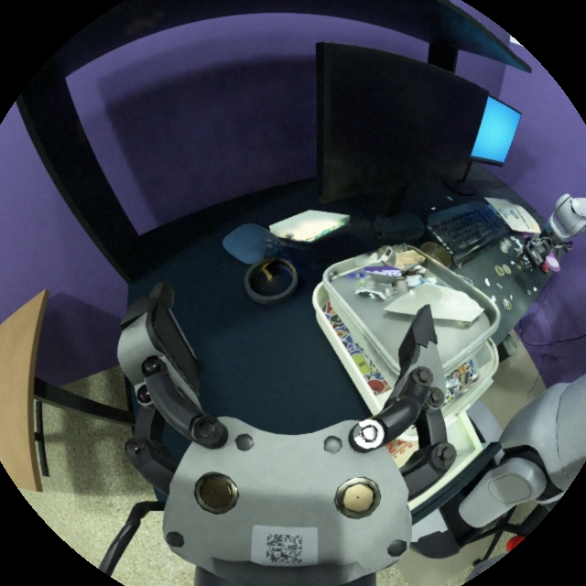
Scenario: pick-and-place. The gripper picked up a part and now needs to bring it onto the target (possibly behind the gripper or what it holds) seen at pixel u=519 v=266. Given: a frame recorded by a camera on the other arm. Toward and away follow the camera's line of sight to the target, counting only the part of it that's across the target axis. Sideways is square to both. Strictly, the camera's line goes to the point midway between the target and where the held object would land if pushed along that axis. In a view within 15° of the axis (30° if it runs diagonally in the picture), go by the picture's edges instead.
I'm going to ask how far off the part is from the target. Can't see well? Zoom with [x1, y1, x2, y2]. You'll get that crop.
[480, 220, 580, 320]
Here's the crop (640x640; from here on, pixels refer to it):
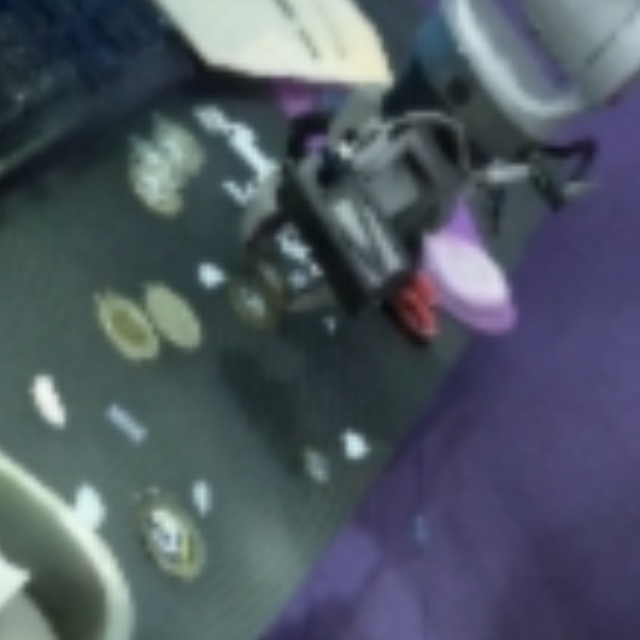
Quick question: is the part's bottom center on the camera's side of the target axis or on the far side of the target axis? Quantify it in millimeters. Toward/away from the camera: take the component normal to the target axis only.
Hard to tell from this view: probably between 15.0 mm to the far side and 45.0 mm to the far side. I'd look again from closer, or from another side.
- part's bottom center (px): (269, 277)
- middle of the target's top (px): (255, 302)
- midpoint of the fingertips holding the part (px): (264, 279)
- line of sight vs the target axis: 63°
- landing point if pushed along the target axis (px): (261, 286)
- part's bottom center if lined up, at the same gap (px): (263, 293)
